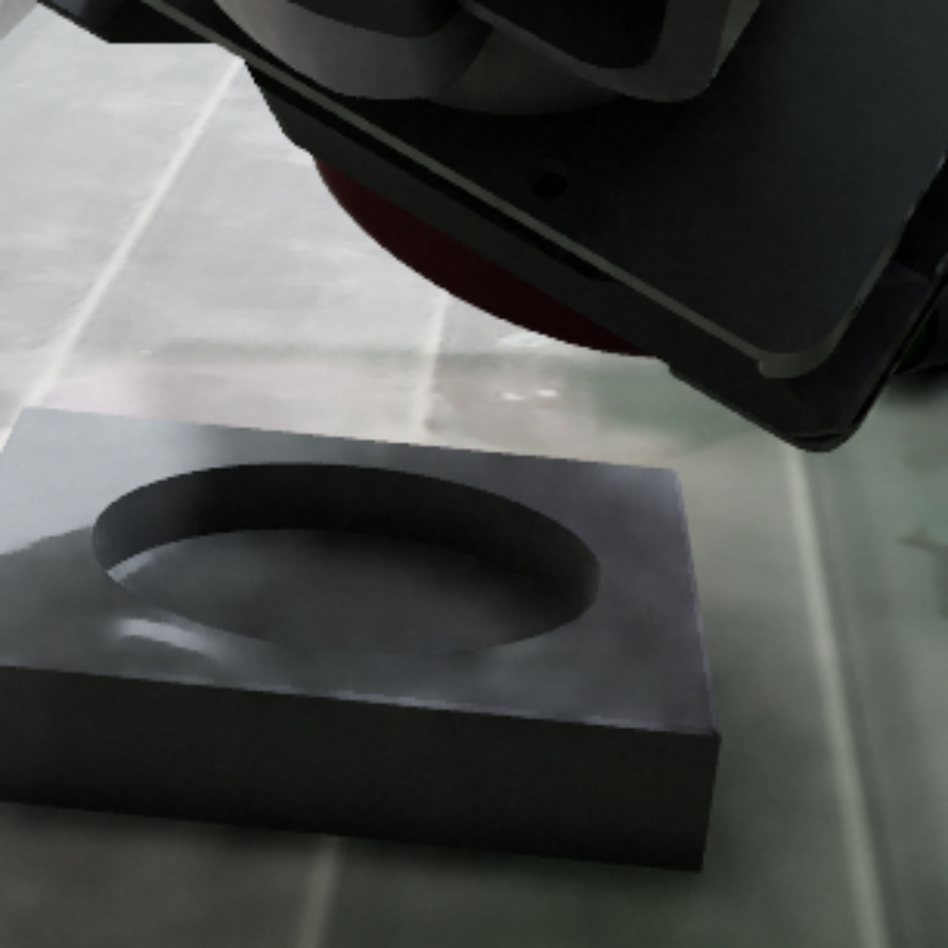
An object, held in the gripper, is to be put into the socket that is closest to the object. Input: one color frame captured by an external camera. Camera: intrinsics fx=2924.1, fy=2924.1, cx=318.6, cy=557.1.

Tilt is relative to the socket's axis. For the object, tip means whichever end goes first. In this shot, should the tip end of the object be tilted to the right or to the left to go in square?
It should be tilted to the right.
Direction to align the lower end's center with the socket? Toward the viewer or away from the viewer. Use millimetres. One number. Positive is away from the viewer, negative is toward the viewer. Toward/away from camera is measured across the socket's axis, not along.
-26.7
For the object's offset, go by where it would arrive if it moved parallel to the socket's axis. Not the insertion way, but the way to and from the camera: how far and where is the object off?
26.7 mm too far from the camera
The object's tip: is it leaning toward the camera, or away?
away
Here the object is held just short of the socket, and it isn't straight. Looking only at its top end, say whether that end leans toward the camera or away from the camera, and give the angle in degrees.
Toward the camera, 13°
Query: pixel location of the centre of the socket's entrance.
(347, 550)
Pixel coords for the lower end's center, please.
(532, 214)
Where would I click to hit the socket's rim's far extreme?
(361, 466)
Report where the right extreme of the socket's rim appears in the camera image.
(602, 577)
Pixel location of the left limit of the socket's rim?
(93, 525)
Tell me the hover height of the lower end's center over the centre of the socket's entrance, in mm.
40.8
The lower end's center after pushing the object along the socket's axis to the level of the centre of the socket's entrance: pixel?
(501, 497)
